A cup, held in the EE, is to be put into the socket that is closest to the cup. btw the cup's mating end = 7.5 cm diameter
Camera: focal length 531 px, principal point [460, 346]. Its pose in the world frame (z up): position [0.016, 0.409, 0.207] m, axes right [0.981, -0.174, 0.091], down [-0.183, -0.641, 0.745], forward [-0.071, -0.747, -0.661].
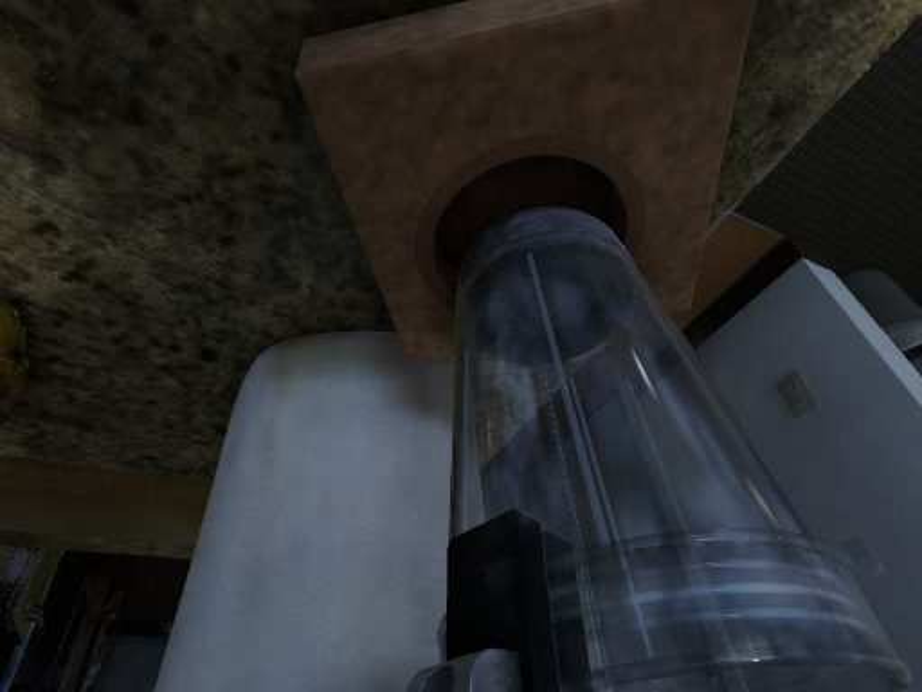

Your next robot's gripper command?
Tilt the cup's tail end 3° farther from the camera, pivoting on its leading end. Shift the cup 16.6 mm closer to the camera. Then slide it straight in.
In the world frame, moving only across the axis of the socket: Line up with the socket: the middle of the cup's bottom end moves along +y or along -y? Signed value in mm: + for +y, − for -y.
16.4
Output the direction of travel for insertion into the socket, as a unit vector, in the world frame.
[0.00, 0.00, -1.00]
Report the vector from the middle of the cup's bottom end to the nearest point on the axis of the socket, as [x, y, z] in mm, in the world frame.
[-2.4, 16.4, 0.0]
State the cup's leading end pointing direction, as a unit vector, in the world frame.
[0.01, -0.05, -1.00]
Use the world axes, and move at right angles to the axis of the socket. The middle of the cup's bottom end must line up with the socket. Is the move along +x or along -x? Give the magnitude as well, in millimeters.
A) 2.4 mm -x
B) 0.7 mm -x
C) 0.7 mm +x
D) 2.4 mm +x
A
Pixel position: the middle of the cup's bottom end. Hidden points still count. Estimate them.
[539, 276]
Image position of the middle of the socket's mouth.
[530, 245]
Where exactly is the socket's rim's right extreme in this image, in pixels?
[627, 215]
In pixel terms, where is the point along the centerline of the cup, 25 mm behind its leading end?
[550, 315]
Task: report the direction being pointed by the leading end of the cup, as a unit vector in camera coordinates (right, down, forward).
[-0.07, -0.71, 0.70]
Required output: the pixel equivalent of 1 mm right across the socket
2.5
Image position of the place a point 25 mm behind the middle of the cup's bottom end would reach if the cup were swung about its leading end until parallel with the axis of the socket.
[550, 317]
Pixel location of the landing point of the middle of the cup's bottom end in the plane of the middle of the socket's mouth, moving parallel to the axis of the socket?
[538, 274]
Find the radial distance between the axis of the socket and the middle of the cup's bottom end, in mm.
16.6
